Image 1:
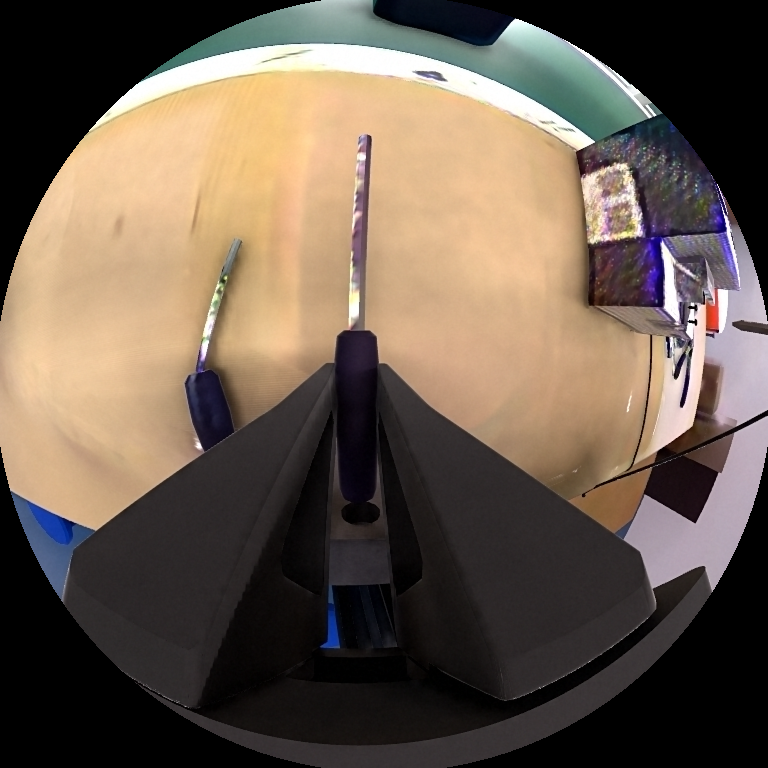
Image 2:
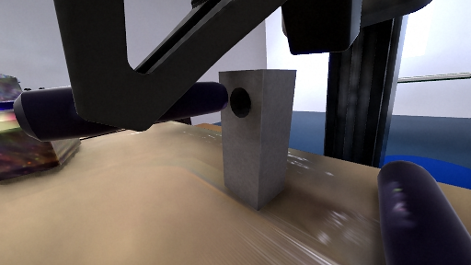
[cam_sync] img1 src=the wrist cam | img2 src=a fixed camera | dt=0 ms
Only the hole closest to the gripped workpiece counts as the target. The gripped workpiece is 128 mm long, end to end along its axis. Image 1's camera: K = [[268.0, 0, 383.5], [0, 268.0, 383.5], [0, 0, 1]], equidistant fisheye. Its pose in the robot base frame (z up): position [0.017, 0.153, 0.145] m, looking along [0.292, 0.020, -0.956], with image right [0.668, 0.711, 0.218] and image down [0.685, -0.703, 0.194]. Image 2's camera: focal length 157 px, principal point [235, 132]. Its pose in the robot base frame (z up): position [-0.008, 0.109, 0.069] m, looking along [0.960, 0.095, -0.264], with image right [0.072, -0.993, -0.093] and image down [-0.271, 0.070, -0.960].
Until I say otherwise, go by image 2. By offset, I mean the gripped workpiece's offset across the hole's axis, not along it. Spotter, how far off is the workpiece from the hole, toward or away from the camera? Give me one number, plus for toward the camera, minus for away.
+2 mm

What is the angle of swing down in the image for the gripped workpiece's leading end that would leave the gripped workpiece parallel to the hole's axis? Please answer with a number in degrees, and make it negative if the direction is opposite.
1

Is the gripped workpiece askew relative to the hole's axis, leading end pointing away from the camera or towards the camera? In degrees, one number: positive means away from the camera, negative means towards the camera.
0
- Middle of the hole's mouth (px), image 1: [360, 512]
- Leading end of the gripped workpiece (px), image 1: [358, 495]
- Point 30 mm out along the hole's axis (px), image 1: [358, 443]
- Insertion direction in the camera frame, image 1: [-0.01, 0.98, 0.20]
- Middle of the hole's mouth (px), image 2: [239, 103]
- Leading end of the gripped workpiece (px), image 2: [222, 96]
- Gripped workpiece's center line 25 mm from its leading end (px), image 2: [165, 104]
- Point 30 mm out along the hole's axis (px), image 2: [183, 112]
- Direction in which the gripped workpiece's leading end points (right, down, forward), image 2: [0.74, -0.25, 0.62]
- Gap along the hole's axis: 11 mm
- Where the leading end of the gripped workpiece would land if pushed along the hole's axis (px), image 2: [240, 93]
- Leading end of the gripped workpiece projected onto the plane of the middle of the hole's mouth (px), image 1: [359, 519]
